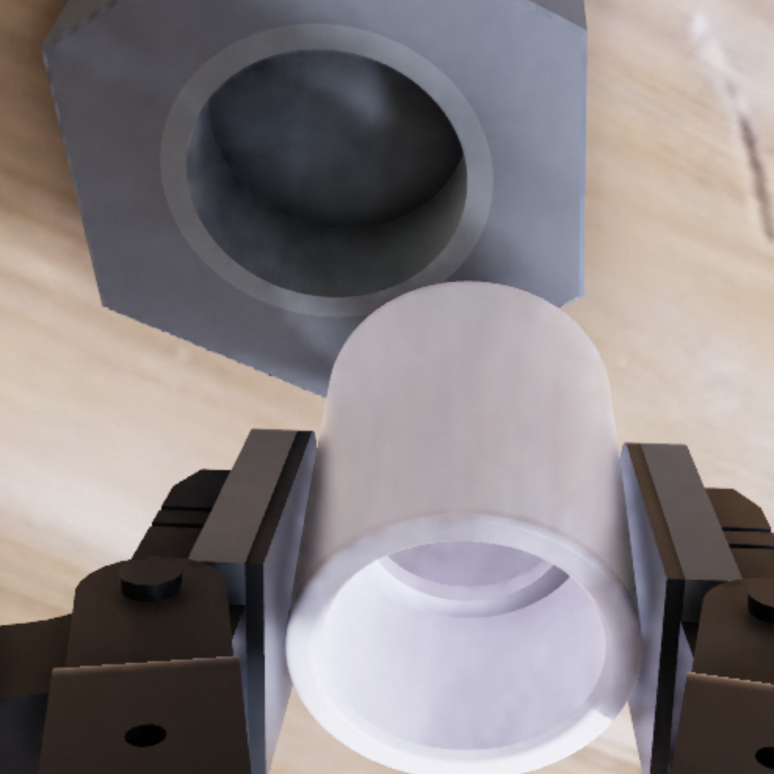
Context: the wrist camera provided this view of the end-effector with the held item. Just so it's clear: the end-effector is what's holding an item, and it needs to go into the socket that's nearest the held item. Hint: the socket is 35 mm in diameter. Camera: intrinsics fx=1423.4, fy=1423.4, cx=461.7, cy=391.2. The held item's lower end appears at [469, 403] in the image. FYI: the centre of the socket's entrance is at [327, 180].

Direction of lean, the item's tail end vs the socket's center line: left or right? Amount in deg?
0 degrees
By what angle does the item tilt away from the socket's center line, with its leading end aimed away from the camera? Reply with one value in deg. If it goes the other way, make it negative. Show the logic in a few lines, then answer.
If it were straight, the item would be seen about 38° from end-on
It's seen about 33° from end-on
Its tail end leans 38 - 33 = 5° toward the camera, so its leading end points away from the camera
Final answer: 5
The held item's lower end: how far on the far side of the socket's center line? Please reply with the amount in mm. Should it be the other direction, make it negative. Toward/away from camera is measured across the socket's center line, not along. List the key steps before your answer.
Leading end at [469, 403], socket at [327, 180]
Gap along the axis ≈ 21.6 mm
Pushed straight in, it lands at [471, 301]
Its miss has a component of 105.0 px away from the camera
Scale that way ≈ 6.62 px/mm
Offset = 105.0 / 6.62 = 15.9 mm
Final answer: 15.9
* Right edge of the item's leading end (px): [608, 417]
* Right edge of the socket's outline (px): [466, 195]
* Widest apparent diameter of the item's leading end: 281 px
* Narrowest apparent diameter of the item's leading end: 234 px
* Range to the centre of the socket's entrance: 18.0 cm
